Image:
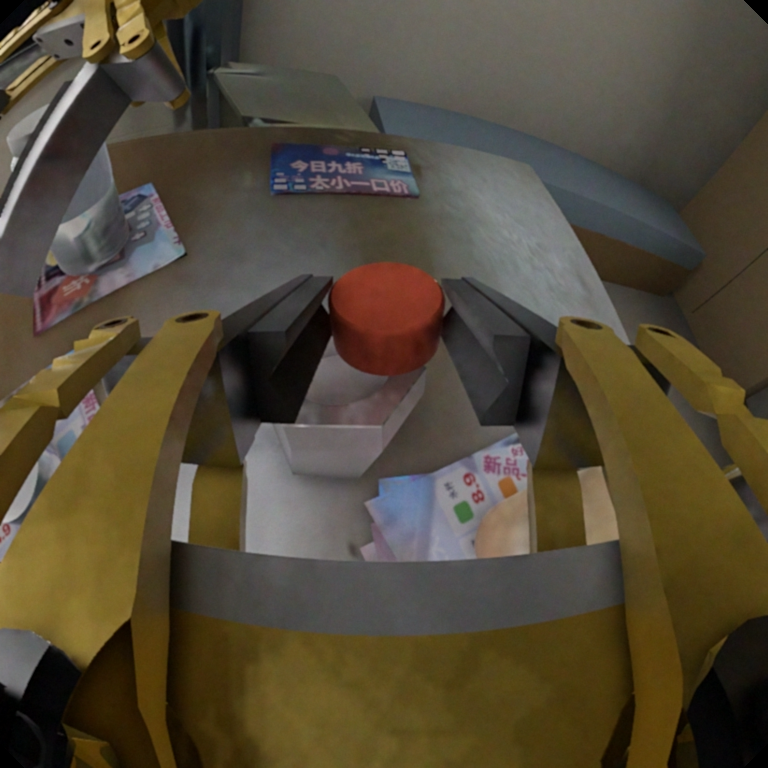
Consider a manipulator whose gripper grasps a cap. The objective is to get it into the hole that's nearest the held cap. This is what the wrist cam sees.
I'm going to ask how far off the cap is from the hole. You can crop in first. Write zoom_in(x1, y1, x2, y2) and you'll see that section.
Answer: zoom_in(220, 180, 550, 510)
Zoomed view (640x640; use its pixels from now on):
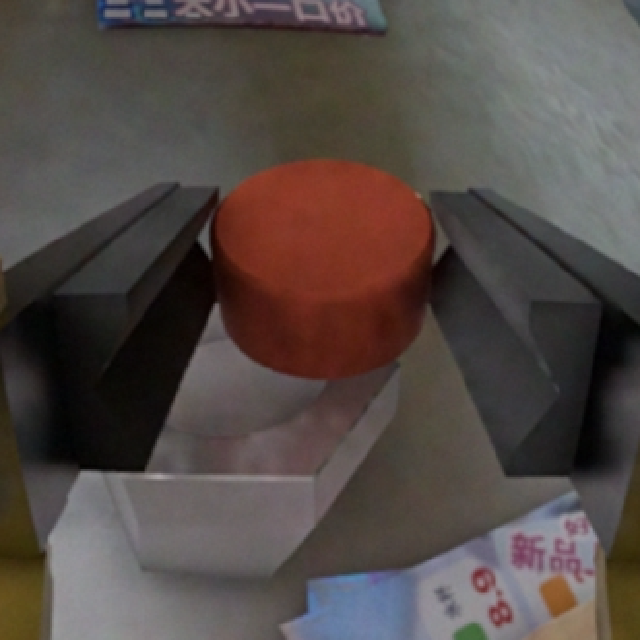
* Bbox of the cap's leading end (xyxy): [219, 234, 425, 380]
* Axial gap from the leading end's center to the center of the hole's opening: 21 mm
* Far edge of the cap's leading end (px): (314, 234)
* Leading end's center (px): (322, 299)
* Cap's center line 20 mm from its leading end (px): (323, 217)
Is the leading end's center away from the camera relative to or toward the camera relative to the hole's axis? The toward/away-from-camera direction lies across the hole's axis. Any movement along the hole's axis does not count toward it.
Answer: Toward
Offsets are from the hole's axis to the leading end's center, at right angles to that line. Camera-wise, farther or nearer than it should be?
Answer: Nearer
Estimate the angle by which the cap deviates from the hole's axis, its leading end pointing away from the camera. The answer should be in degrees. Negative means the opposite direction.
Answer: 7
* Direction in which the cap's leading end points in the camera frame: [0.00, 0.61, 0.79]
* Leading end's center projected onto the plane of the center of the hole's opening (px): (323, 377)
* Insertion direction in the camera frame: [0.00, 0.70, 0.71]
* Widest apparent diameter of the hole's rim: 196 px
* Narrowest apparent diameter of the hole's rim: 133 px
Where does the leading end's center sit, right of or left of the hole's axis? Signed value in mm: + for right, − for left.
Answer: 20
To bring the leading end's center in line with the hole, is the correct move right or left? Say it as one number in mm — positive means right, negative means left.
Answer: -20
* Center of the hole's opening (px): (231, 362)
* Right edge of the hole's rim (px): (330, 355)
